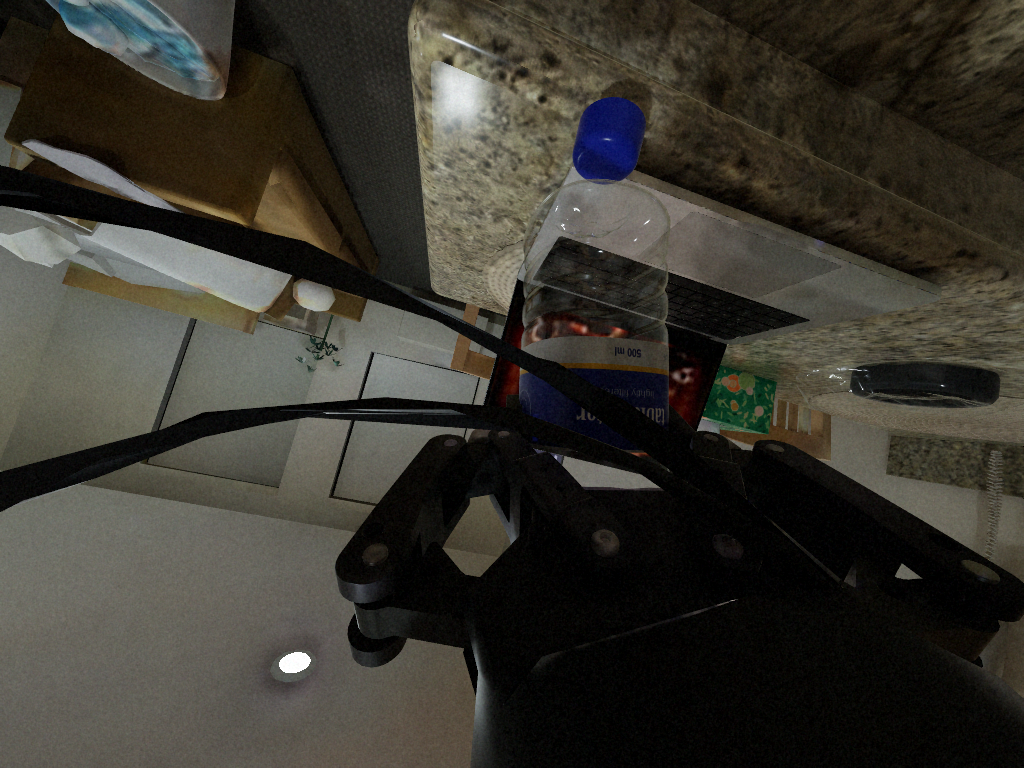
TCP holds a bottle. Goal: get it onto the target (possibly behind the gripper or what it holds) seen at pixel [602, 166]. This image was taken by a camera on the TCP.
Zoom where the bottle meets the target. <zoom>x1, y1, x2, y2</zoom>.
<zoom>450, 70, 760, 380</zoom>
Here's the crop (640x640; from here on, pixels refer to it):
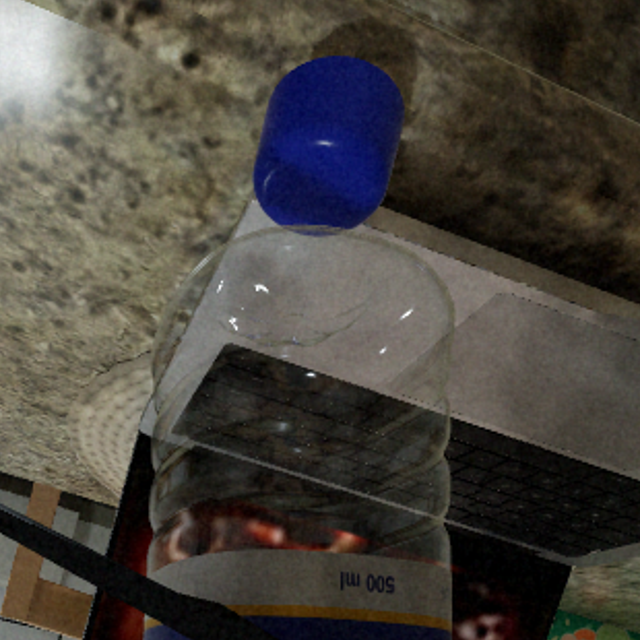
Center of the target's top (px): [314, 198]
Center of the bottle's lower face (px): [293, 296]
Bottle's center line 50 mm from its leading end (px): [289, 510]
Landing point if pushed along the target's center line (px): [314, 208]
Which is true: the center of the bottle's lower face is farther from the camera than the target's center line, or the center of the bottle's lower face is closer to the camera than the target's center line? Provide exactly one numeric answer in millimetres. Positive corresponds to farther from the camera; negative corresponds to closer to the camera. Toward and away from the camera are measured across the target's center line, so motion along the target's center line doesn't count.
+3.0
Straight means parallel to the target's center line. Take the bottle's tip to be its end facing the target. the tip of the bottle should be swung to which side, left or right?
right
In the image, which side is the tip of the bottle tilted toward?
Left
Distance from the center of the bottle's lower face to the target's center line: 3.0 mm
